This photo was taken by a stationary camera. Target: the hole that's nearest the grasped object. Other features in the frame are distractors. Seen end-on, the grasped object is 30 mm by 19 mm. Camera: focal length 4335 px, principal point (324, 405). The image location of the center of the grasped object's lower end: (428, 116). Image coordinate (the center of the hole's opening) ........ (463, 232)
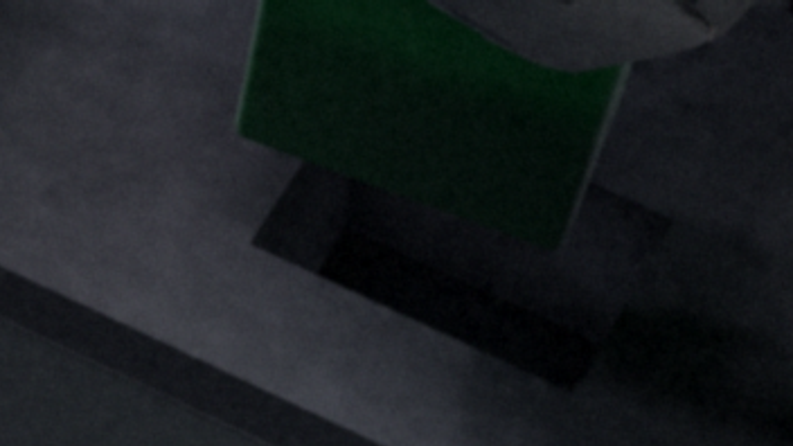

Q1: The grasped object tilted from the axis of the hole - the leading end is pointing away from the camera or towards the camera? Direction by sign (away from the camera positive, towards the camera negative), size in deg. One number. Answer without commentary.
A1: 1
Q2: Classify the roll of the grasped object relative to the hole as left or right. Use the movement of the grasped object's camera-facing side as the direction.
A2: Right
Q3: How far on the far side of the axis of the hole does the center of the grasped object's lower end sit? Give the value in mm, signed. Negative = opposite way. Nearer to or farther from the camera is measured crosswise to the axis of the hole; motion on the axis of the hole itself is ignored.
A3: 1.4
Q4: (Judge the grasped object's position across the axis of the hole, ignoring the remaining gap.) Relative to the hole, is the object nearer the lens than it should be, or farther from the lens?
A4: Farther
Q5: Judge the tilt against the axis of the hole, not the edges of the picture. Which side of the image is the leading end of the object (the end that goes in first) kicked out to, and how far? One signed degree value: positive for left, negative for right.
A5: 5°
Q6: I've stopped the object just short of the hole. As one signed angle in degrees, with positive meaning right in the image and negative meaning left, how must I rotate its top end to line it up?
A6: -5°
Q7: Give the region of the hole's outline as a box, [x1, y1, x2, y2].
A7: [247, 76, 677, 395]
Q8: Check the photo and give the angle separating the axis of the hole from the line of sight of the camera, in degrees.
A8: 35
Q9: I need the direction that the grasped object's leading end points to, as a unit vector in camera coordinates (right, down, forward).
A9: [-0.13, 0.50, 0.86]
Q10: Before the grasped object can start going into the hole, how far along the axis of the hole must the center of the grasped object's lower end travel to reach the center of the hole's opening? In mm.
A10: 14.9 mm
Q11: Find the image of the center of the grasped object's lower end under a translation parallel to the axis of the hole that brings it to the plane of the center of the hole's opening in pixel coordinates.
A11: (417, 214)
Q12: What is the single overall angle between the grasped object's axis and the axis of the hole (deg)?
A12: 5
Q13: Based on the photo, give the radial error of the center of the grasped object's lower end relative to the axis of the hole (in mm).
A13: 4.4
